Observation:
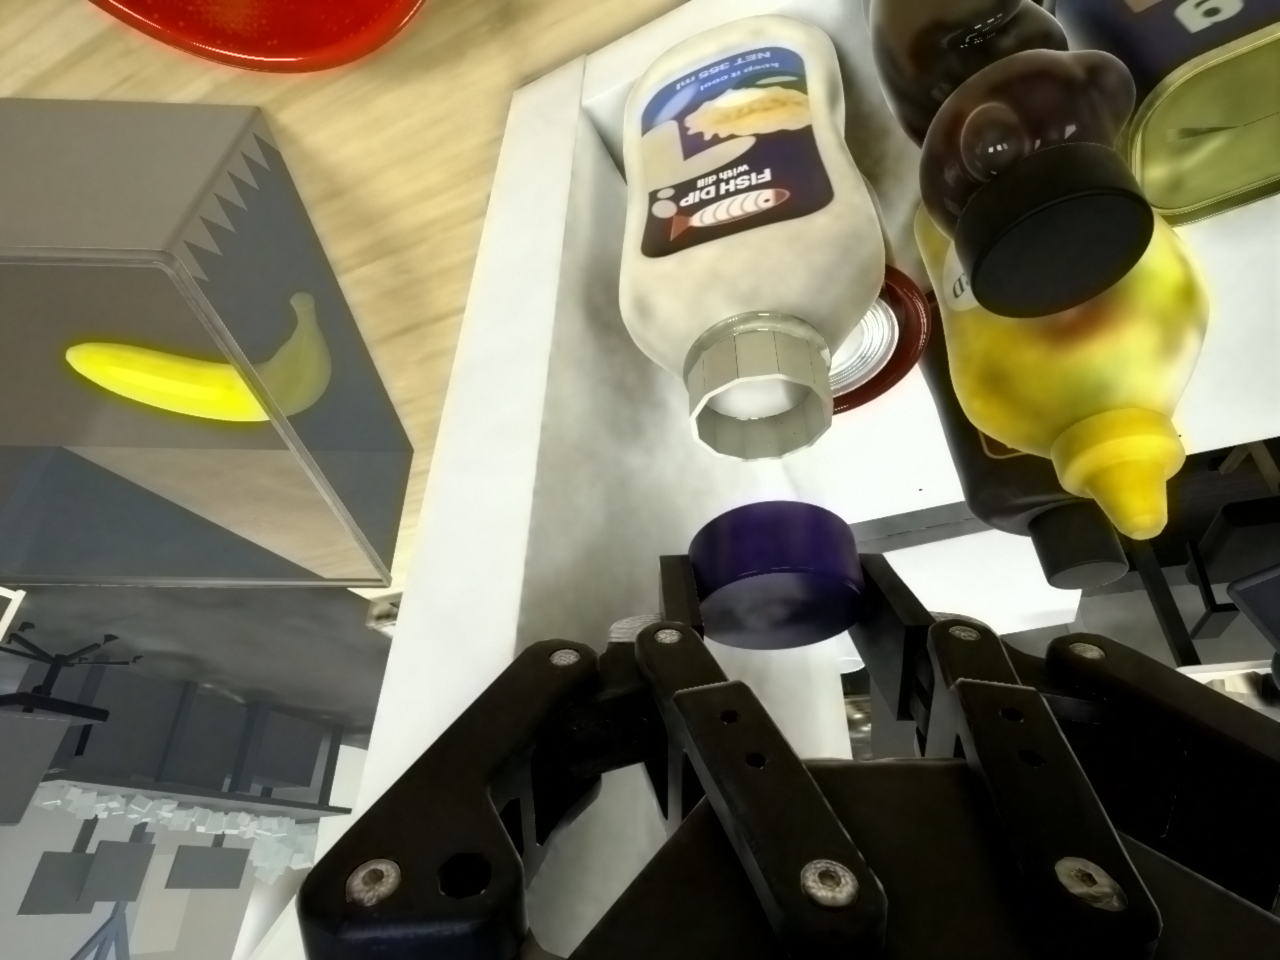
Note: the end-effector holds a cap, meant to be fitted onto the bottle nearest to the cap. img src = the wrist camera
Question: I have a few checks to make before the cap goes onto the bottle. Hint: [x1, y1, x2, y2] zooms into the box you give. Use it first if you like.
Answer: [600, 350, 940, 690]
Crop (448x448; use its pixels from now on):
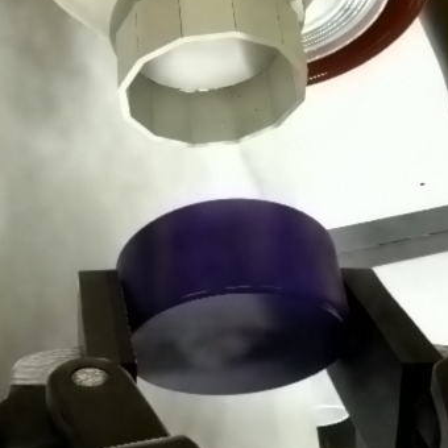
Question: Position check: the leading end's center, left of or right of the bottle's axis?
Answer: Left
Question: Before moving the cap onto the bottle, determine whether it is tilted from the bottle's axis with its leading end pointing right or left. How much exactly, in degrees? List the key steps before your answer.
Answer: Leading end at (221, 262)
10 mm back along its center line: (228, 310)
If it were straight, that would be at (226, 312)
The difference has a component of 2.0 px right
At about 5.67 px/mm, that's 2.0 / 5.67 = 0.4 mm
Its rear end leans asin(0.4 / 10) = 2° that way, so its leading end points left
Final answer: 2° left
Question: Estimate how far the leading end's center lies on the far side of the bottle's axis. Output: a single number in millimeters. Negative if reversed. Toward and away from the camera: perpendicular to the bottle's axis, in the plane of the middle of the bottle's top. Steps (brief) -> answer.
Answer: Leading end at (221, 262), bottle at (212, 95)
Gap along the axis ≈ 30.1 mm
Pushed straight on, it lands at (207, 130)
Its miss has a component of 34.1 px away from the camera
Scale that way ≈ 2.95 px/mm
Offset = 34.1 / 2.95 = 11.6 mm
Final answer: 11.6
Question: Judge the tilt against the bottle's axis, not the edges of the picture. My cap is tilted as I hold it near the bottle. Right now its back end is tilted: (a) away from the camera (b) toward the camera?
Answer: b
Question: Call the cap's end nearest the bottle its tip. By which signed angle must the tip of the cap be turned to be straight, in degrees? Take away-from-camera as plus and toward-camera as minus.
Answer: -5°
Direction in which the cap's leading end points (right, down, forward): [-0.01, -0.79, 0.61]
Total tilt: 5°
